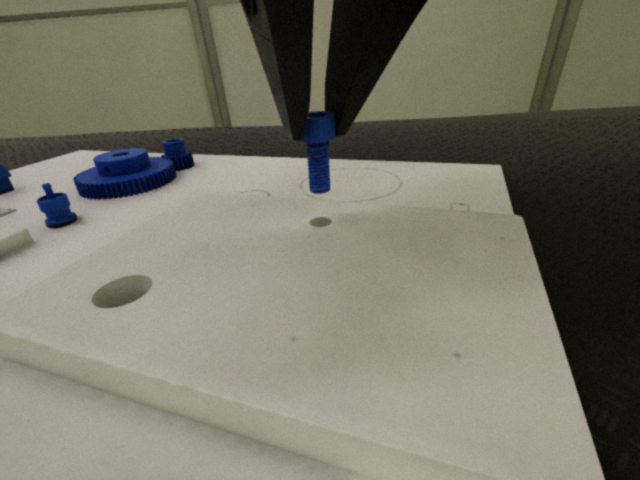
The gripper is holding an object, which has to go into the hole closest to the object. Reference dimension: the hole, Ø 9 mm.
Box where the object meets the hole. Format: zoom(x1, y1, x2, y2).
zoom(250, 50, 440, 240)
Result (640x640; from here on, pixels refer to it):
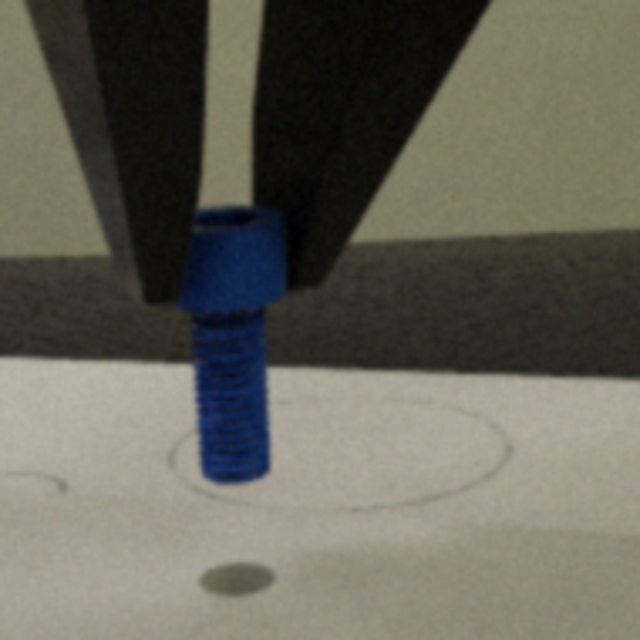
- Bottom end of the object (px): (235, 469)
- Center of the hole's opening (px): (237, 578)
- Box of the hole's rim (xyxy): [199, 562, 274, 594]
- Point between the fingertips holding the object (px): (212, 289)
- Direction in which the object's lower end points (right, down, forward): [0.05, 0.85, 0.52]
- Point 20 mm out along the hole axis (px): (226, 416)
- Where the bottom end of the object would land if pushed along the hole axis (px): (242, 569)
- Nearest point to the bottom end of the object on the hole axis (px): (230, 477)
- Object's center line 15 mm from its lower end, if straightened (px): (227, 341)
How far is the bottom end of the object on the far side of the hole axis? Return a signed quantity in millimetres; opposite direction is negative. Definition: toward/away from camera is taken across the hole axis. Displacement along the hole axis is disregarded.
2
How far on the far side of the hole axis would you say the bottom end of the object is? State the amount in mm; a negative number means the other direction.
2
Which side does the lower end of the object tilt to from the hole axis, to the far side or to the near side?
Far side
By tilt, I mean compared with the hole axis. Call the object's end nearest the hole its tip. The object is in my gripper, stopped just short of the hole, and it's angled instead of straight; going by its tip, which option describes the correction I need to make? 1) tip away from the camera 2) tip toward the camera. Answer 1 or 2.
2
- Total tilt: 4°
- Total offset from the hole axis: 2 mm
